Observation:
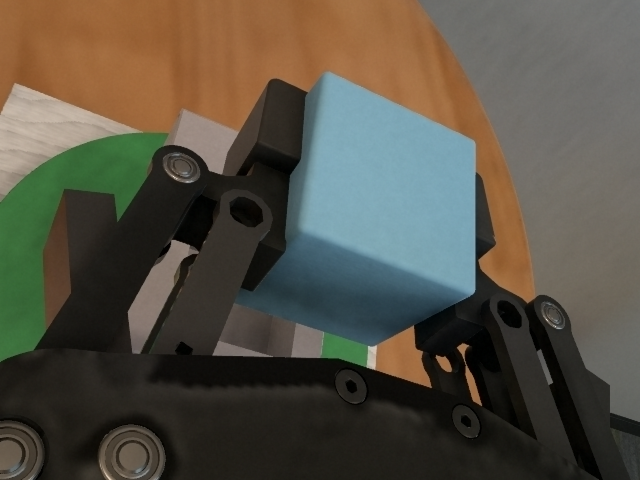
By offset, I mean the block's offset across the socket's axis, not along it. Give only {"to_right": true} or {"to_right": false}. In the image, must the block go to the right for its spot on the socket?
{"to_right": true}
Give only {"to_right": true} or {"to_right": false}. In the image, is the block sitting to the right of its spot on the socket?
{"to_right": false}
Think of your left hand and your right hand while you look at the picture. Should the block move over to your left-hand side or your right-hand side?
It should move over to the right-hand side.
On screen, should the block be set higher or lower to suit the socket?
higher
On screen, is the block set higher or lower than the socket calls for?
lower
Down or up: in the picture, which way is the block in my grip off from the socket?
down
